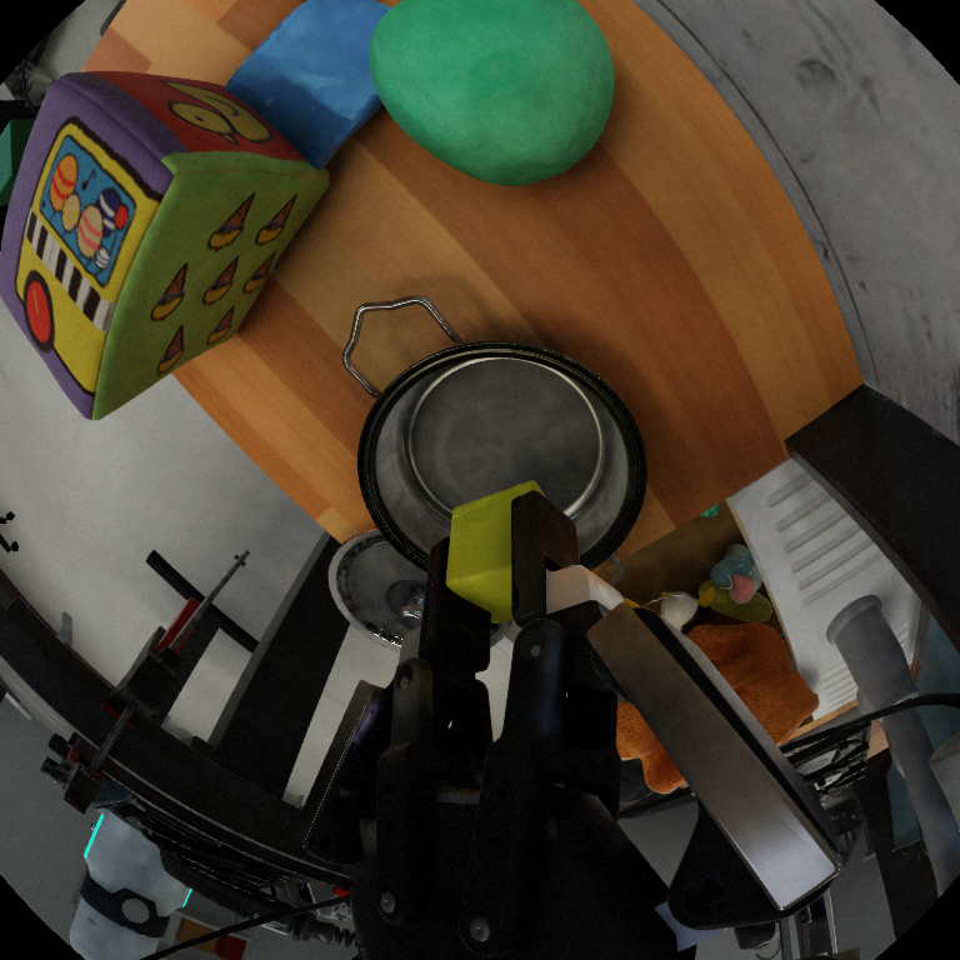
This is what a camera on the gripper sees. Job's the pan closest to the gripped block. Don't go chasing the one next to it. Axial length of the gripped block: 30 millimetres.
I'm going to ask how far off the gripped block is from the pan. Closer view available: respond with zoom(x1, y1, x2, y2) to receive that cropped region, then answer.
zoom(300, 200, 790, 690)
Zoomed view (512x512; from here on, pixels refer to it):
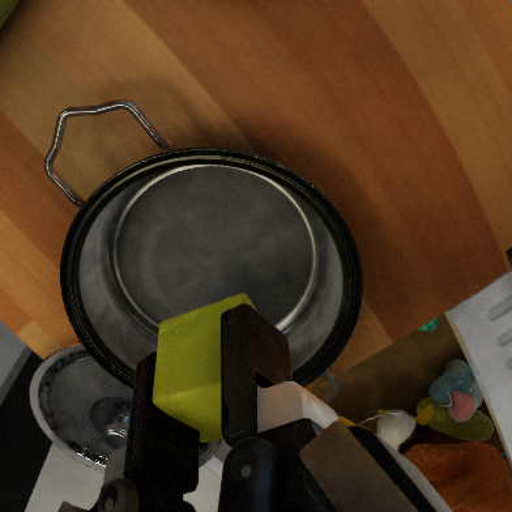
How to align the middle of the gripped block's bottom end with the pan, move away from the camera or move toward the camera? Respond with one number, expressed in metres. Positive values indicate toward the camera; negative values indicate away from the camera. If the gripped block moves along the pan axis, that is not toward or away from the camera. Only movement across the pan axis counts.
0.0059
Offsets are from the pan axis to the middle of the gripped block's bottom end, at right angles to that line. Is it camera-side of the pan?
No.
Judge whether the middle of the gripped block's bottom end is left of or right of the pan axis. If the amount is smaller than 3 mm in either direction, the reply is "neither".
Right
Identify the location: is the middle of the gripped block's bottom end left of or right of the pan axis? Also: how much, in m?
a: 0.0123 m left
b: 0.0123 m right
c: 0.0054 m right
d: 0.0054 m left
c
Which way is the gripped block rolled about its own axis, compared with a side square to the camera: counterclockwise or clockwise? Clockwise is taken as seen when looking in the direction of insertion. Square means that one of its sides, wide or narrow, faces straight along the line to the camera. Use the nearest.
Counterclockwise
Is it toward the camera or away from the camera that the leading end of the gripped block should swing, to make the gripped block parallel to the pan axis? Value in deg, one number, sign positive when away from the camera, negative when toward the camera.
14
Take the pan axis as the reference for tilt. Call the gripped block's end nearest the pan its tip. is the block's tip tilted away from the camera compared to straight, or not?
no
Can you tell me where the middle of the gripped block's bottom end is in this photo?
(221, 333)
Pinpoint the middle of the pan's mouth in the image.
(208, 302)
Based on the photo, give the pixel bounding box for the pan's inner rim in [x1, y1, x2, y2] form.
[65, 155, 357, 408]
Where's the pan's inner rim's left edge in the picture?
(65, 286)
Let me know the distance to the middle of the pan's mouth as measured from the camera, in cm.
14.4 cm
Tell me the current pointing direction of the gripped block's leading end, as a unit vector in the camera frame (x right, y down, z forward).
[0.04, -0.71, 0.70]
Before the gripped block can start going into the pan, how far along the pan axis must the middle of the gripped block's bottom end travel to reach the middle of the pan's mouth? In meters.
0.0075 m
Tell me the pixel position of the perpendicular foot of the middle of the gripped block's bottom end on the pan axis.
(206, 315)
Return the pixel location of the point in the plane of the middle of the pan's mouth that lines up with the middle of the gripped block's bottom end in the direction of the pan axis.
(223, 319)
